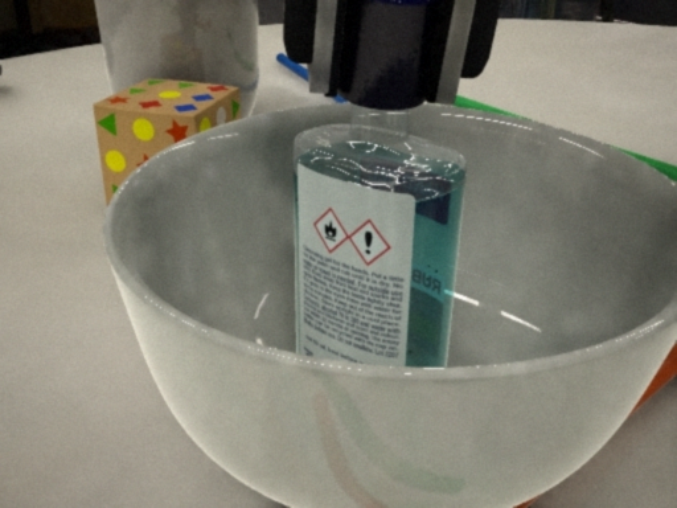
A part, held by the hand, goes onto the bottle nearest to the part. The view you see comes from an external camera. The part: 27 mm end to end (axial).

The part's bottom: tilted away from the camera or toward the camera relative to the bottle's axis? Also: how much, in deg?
away, 5°
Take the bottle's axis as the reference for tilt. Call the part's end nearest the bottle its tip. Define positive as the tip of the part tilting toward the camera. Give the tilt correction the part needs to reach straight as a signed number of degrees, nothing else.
5
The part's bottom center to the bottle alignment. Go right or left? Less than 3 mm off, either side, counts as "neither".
neither
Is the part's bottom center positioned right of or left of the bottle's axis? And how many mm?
right, 0.3 mm
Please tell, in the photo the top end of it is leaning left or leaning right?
right
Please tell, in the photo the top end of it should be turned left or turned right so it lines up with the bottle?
left
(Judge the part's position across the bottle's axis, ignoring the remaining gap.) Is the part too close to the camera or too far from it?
Too close
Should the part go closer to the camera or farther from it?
Farther
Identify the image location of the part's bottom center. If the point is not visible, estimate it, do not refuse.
(380, 91)
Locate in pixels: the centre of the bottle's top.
(377, 134)
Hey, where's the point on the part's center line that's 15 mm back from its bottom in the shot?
(387, 33)
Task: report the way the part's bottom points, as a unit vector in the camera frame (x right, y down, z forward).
[-0.08, 0.82, 0.56]
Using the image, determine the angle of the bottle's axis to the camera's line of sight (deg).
71°
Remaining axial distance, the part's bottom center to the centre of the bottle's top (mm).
11.9 mm
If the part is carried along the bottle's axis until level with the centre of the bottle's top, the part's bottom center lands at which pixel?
(379, 136)
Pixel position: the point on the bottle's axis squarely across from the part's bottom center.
(379, 89)
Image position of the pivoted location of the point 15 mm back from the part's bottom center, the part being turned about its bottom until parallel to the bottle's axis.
(383, 31)
